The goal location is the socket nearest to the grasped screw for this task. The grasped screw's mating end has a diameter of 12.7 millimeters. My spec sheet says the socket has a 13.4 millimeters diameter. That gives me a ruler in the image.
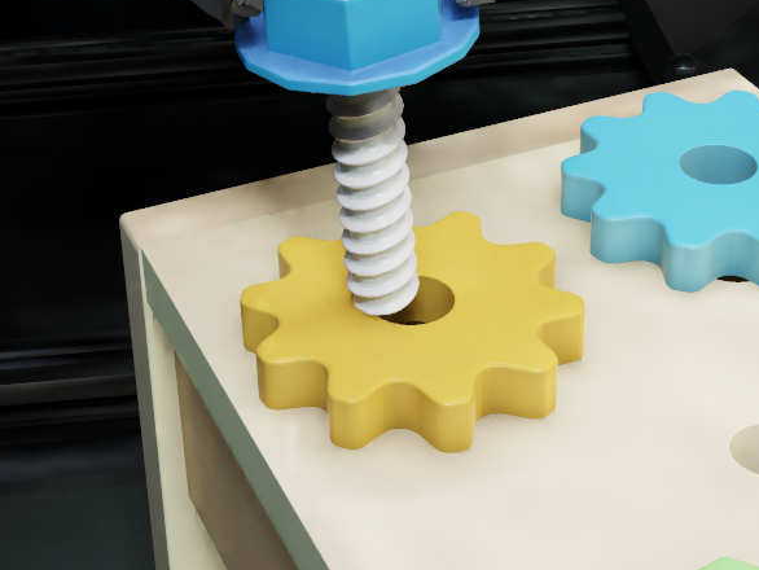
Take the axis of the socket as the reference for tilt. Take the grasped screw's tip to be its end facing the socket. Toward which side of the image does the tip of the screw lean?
Right
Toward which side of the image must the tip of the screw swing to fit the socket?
Left
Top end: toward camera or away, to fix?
away
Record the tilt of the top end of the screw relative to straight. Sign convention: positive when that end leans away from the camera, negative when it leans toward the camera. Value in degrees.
-2°
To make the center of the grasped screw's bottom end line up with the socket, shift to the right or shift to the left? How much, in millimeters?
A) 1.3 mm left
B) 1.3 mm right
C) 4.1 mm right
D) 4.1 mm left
C
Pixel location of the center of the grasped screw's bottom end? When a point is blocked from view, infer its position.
(385, 297)
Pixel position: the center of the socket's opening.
(411, 299)
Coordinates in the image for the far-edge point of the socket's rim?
(410, 274)
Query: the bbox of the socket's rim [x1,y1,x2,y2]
[368, 274, 454, 324]
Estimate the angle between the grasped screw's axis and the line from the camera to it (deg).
53
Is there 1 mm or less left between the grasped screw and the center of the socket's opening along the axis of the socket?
yes
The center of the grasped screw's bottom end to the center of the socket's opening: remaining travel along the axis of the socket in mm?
0.9 mm
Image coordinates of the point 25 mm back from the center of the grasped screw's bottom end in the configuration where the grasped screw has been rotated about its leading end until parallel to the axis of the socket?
(380, 159)
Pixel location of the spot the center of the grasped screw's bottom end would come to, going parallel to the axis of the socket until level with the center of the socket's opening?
(385, 302)
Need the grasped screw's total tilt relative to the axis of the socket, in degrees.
4
